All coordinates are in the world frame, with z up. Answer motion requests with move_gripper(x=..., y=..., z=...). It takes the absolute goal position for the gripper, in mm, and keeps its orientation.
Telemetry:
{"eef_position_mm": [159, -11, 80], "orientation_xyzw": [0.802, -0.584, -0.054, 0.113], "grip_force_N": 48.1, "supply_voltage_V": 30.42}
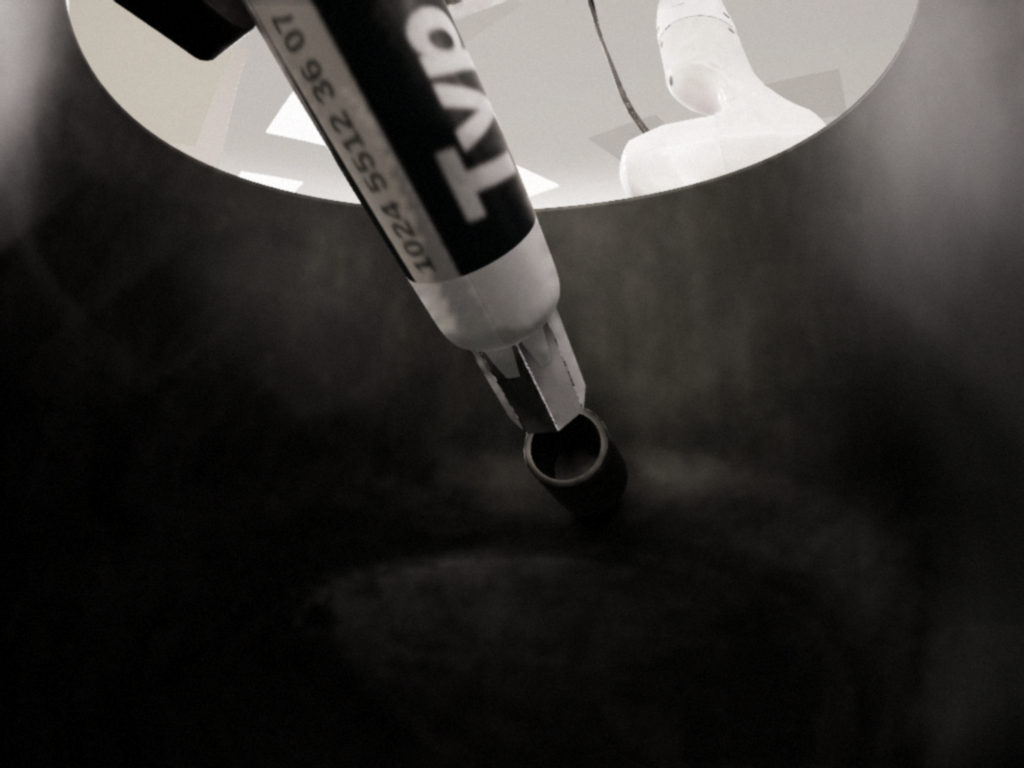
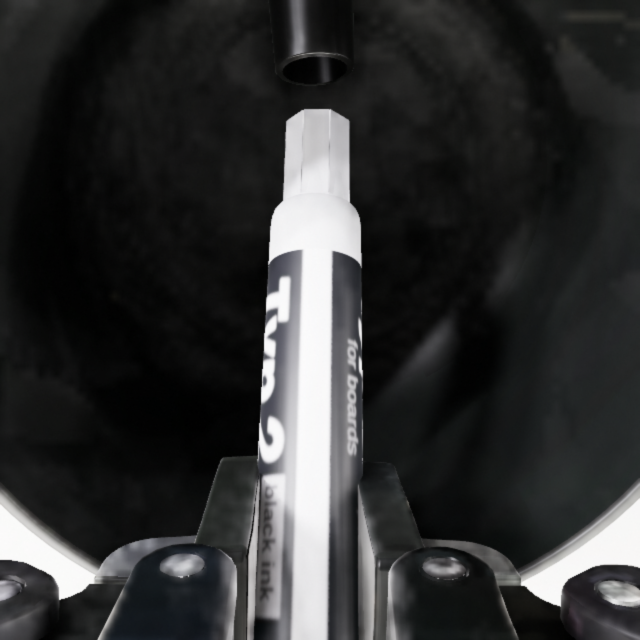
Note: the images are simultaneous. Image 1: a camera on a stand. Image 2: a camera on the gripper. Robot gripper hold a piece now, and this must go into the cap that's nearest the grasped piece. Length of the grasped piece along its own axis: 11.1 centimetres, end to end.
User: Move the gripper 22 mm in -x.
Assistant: move_gripper(x=137, y=-11, z=80)
